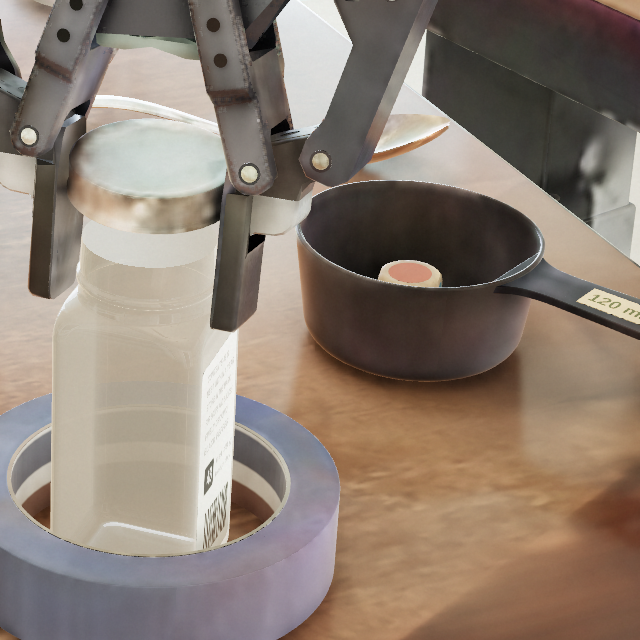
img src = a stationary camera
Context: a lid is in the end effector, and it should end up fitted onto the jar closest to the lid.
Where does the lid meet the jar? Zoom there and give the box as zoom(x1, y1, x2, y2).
zoom(10, 110, 320, 420)
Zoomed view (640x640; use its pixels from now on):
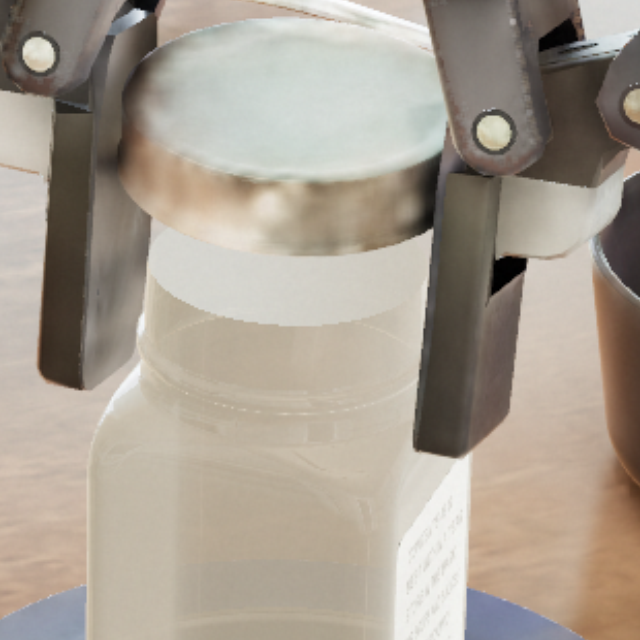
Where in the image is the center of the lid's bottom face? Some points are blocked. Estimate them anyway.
[294, 170]
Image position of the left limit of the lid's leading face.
[116, 162]
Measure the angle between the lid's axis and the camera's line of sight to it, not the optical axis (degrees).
61
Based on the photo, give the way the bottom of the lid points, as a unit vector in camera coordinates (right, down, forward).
[-0.07, 0.84, 0.53]
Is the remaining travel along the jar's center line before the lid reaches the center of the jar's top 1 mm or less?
No
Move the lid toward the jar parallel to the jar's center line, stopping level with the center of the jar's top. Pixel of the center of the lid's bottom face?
[291, 279]
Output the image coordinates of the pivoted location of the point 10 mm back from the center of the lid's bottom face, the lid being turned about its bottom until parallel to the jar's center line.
[296, 98]
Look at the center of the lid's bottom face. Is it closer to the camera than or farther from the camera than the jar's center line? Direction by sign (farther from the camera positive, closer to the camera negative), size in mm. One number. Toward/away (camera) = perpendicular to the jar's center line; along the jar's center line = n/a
-5.4
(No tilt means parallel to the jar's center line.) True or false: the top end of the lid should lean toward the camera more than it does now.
False
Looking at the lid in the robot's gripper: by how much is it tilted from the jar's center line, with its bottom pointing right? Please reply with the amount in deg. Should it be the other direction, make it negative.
-1
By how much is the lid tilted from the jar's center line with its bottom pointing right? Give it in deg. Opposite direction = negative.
-1
